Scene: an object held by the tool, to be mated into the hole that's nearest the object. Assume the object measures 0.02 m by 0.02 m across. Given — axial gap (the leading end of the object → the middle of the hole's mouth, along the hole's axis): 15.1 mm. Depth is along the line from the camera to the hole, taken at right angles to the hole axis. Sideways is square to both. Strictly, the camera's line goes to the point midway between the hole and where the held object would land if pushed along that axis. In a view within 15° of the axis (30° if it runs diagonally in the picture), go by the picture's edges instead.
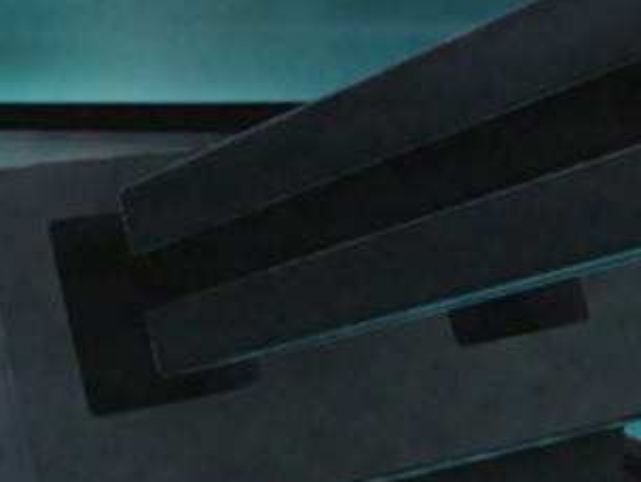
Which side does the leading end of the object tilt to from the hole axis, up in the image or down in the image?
Up
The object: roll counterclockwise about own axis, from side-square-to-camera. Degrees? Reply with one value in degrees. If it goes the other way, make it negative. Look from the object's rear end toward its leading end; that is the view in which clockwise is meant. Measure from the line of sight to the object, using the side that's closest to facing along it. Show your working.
Across its leading end, its midline runs from (197, 176) to (240, 361)
Square to the camera, that would run from (187, 178) to (250, 358)
So it's rolled about 8° clockwise
Final answer: -8
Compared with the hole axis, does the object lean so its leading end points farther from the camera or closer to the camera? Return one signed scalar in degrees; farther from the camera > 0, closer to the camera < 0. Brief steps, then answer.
If it were straight, the object would be seen about 32° from end-on
It's seen about 35° from end-on
Its rear end leans 35 - 32 = 3° farther from the camera, so its leading end points closer to the camera
Final answer: -3
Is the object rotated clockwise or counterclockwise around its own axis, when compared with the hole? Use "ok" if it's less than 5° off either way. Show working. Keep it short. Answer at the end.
Across its leading end, its midline runs from (197, 176) to (240, 361)
Matched to the hole, that would run from (200, 176) to (237, 361)
So it's rolled about 2° counterclockwise
Final answer: ok
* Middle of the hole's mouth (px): (157, 304)
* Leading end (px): (218, 268)
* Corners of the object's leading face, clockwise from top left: (117, 187), (272, 166), (314, 345), (160, 378)
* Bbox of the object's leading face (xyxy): [117, 166, 314, 378]
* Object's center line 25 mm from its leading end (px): (361, 218)
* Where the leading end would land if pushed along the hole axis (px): (156, 302)
